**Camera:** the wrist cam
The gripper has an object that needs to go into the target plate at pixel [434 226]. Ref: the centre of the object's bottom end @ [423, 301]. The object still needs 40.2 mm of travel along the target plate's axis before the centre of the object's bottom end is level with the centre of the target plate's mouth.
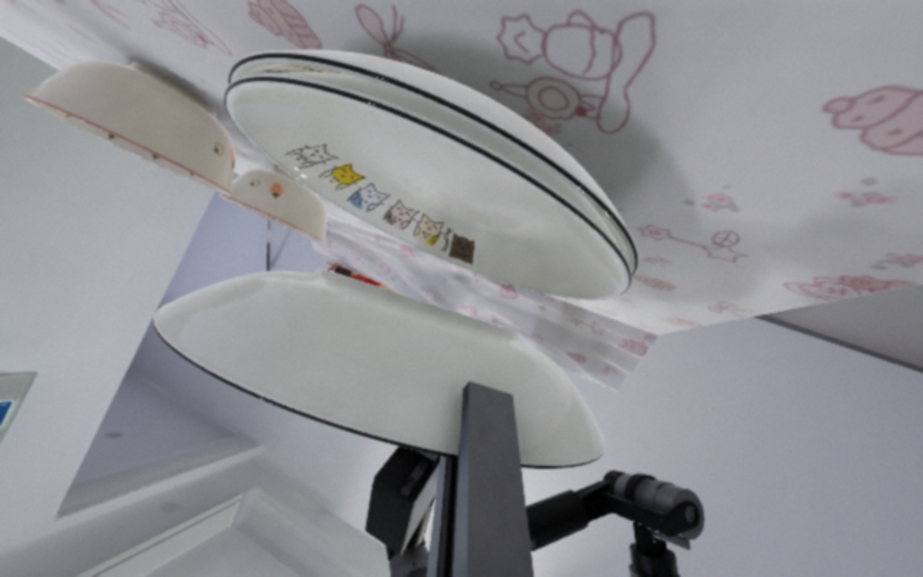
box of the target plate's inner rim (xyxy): [235, 88, 621, 296]
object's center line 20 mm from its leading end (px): [411, 337]
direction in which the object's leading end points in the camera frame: [0.31, -0.95, 0.07]
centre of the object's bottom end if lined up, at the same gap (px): [404, 293]
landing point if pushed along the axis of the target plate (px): [452, 233]
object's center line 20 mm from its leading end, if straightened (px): [408, 336]

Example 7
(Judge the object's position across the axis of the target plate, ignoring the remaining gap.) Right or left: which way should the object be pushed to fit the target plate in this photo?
It should be pushed to the left.

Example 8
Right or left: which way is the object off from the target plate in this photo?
It's off to the right.

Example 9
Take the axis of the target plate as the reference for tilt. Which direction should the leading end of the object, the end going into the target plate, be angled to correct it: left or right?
right

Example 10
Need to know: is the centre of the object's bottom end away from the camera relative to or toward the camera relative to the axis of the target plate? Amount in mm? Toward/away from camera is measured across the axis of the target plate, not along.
Unclear from this view: somewhere between 9.0 mm toward and 7.0 mm away. A closer look or another angle would help.
